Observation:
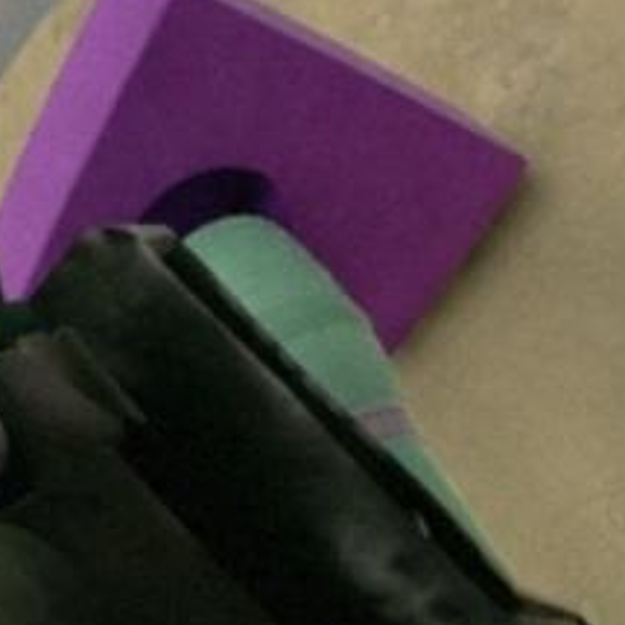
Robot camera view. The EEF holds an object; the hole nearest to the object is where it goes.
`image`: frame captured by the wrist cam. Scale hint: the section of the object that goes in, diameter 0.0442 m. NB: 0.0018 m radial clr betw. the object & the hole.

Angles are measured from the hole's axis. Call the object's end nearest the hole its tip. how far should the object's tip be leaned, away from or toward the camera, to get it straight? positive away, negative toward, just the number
+8°
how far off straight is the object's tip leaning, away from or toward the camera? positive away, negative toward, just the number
-8°
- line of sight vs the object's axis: 53°
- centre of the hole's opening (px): (211, 245)
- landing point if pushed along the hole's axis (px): (208, 247)
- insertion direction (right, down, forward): [-0.49, -0.53, 0.69]
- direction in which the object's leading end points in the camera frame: [-0.49, -0.65, 0.59]
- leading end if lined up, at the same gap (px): (220, 259)
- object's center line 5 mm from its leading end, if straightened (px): (225, 272)
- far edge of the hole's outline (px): (244, 296)
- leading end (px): (217, 261)
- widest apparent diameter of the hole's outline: 180 px
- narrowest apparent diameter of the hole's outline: 131 px
